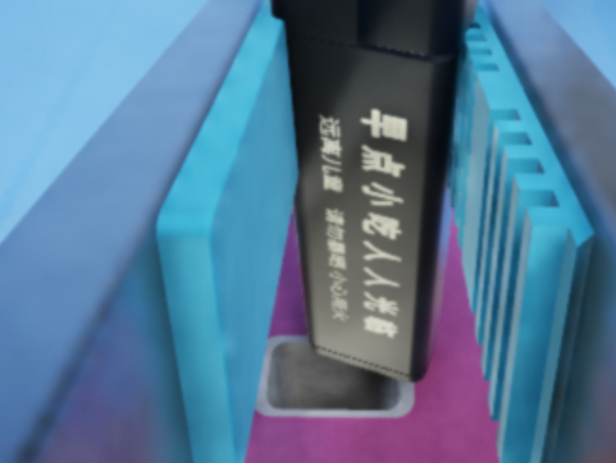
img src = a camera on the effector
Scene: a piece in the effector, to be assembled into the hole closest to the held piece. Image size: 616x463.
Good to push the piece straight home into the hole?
Not yet. Roll the piece 18.9° counterclockwise, as seen from its rear end. Shift the piece 6.4 mm left and 4.9 mm to the near side. Then push it straight in.
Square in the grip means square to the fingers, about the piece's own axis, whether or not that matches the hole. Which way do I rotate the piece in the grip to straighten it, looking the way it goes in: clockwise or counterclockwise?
counterclockwise
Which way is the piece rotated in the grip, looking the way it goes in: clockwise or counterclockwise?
clockwise
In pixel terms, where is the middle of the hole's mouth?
(334, 374)
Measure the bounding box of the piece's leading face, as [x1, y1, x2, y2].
[303, 299, 440, 389]
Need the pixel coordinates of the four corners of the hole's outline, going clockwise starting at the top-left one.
(272, 341), (400, 342), (401, 410), (264, 409)
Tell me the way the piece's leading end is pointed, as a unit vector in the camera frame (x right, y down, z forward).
[0.01, 0.73, 0.68]
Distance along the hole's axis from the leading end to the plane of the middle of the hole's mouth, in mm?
1.3 mm
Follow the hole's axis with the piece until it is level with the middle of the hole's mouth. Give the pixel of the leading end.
(372, 346)
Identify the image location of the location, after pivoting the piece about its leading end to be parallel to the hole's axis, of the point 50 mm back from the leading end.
(373, 101)
